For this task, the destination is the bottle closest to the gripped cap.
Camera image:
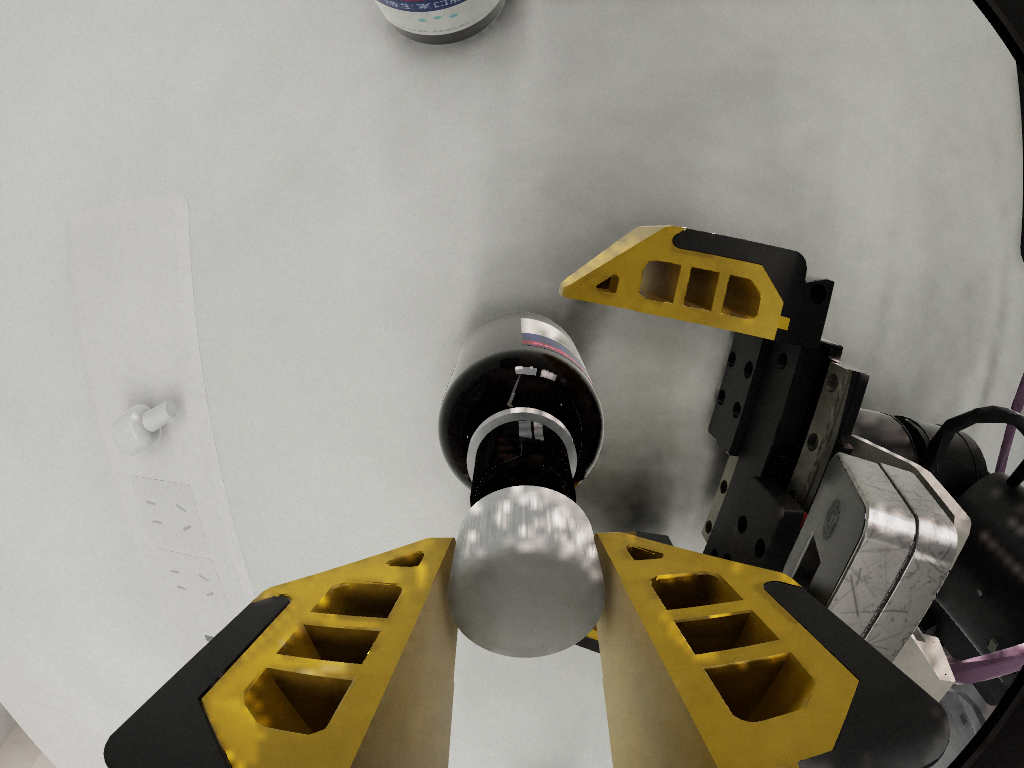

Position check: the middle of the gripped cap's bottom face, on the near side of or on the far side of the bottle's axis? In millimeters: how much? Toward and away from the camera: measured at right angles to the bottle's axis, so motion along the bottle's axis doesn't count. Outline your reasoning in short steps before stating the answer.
Leading end at (525, 544), bottle at (523, 501)
Gap along the axis ≈ 12.1 mm
Pushed straight on, it lands at (524, 512)
Its miss has a component of 10.4 px to the far side
Scale that way ≈ 3.79 px/mm
Offset = 10.4 / 3.79 = 2.7 mm
=> Far side, 2.7 mm

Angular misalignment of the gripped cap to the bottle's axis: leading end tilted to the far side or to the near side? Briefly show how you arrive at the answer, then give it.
Leading end at (525, 544)
10 mm back along its center line: (525, 574)
If it were straight, that would be at (526, 577)
The difference has a component of 2.4 px to the near side
At about 4.03 px/mm, that's 2.4 / 4.03 = 0.6 mm
Its tail end leans asin(0.6 / 10) = 3° that way, so its leading end points to the far side
=> Far side

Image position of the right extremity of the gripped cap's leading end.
(593, 541)

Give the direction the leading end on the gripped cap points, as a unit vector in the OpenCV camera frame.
[0.01, -0.27, 0.96]

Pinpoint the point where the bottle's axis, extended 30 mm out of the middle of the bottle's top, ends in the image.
(525, 594)

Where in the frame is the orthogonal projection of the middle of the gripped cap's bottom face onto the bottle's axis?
(524, 533)
